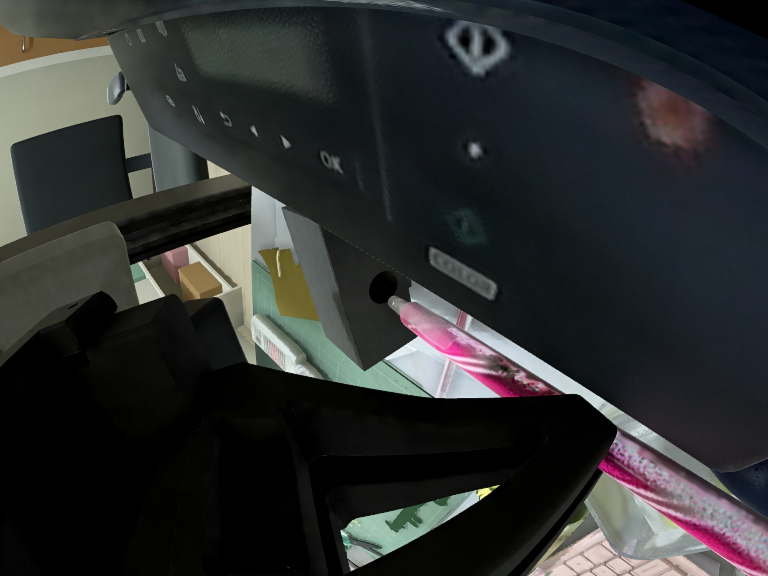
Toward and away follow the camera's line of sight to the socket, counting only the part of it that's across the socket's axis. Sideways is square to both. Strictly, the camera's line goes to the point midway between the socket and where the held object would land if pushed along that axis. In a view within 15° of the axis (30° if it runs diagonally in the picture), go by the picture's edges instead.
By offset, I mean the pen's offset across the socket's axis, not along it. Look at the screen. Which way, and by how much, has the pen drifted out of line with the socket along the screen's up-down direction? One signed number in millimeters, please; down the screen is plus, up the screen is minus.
+3.0 mm

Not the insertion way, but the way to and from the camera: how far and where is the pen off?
2.8 mm too close to the camera

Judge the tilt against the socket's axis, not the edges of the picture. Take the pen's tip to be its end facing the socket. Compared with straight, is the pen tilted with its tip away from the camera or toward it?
It's tilted with its tip away from the camera.

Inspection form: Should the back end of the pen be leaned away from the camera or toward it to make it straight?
The back end should be leaned 12° away from the camera.
